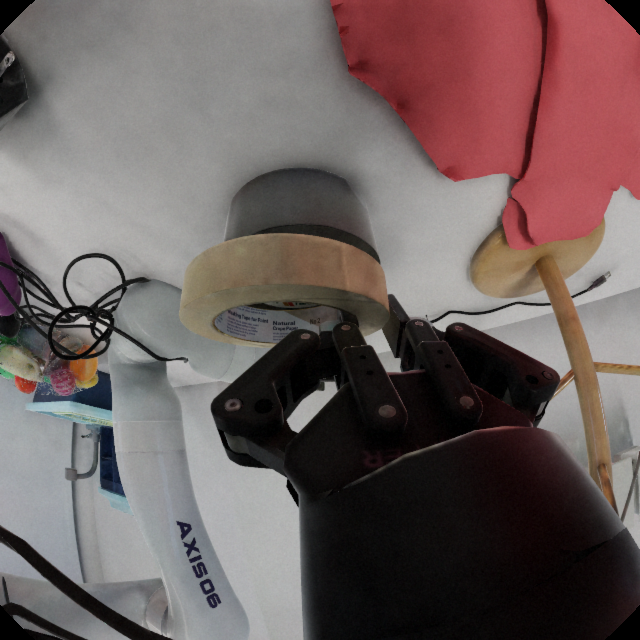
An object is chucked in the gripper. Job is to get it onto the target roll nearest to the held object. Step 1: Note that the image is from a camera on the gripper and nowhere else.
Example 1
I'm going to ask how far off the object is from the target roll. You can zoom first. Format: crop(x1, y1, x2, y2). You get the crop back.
crop(140, 80, 470, 410)
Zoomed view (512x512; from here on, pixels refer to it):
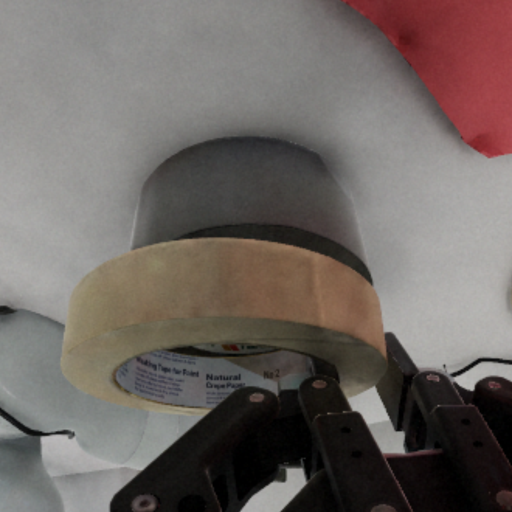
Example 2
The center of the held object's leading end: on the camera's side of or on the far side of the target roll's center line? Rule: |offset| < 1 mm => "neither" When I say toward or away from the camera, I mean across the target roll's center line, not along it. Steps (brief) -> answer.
Leading end at x=224, y=321, target roll at x=248, y=311
Gap along the axis ≈ 10.0 mm
Pushed straight on, it lands at x=224, y=299
Its miss has a component of 12.5 px towards the camera
Scale that way ≈ 1.4 px/mm
Offset = 12.5 / 1.4 = 8.9 mm
So: Camera's side
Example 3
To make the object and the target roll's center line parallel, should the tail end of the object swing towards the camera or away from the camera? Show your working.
Leading end at x=224, y=321
20 mm back along its center line: x=224, y=372
If it were straight, that would be at x=225, y=369
The difference has a component of 3.6 px away from the camera
At about 1.21 px/mm, that's 3.6 / 1.21 = 3.0 mm
Its tail end leans asin(3.0 / 20) = 9° that way, so its leading end points towards the camera
So: Towards
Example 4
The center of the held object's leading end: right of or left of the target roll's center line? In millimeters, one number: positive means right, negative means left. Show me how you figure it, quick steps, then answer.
Leading end at x=224, y=321, target roll at x=248, y=311
Gap along the axis ≈ 10.0 mm
Pushed straight on, it lands at x=224, y=299
Its miss has a component of 23.7 px left
Scale that way ≈ 2.52 px/mm
Offset = 23.7 / 2.52 = 9.4 mm
So: -9.4
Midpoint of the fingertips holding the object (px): x=347, y=357
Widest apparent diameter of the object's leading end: 310 px
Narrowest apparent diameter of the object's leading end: 133 px
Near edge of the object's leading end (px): x=216, y=234
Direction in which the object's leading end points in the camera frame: [-0.04, -0.96, 0.29]
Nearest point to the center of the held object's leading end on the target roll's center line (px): x=249, y=333
